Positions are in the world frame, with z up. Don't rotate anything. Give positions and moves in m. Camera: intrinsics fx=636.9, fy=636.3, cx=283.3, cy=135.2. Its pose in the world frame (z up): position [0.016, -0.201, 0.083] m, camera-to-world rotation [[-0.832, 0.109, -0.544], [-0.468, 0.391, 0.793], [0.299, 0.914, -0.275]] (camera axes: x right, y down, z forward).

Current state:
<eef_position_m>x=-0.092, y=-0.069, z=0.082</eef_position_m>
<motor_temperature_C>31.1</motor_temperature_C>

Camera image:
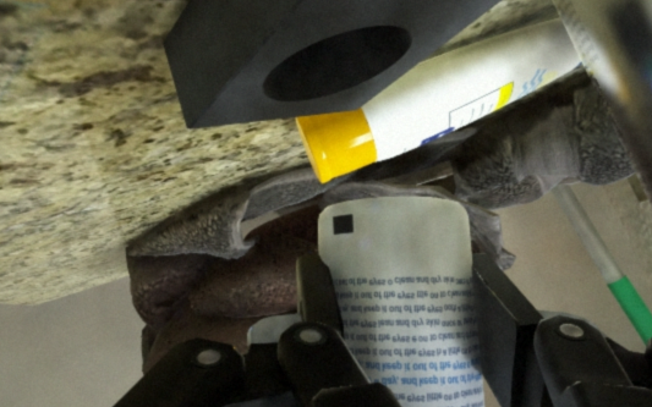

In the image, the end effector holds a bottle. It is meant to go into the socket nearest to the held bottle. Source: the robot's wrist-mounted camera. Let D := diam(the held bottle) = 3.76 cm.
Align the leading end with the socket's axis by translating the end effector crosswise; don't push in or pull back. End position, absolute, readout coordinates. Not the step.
x=-0.084, y=-0.077, z=0.082

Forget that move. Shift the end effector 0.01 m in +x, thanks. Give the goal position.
x=-0.082, y=-0.069, z=0.082
